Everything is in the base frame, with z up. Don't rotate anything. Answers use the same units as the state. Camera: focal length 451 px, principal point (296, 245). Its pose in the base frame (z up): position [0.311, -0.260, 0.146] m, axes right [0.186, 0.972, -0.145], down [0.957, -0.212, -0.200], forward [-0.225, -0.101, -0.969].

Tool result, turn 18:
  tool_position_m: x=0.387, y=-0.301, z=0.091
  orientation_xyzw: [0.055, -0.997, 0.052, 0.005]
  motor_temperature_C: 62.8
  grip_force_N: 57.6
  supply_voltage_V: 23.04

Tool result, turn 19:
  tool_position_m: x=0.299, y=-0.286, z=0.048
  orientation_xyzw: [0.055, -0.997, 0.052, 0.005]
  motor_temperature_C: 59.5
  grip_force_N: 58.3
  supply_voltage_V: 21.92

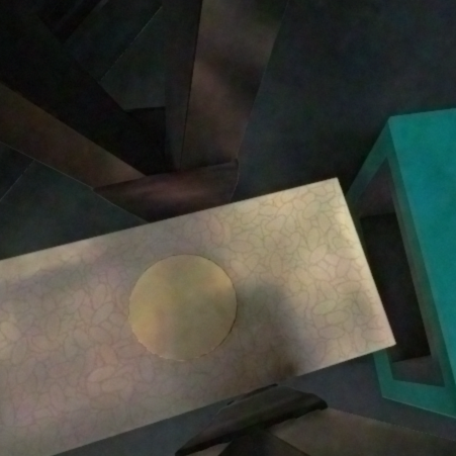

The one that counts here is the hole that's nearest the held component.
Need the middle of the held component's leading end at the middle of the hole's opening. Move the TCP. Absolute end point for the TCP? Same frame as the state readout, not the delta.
x=0.302, y=-0.279, z=0.048
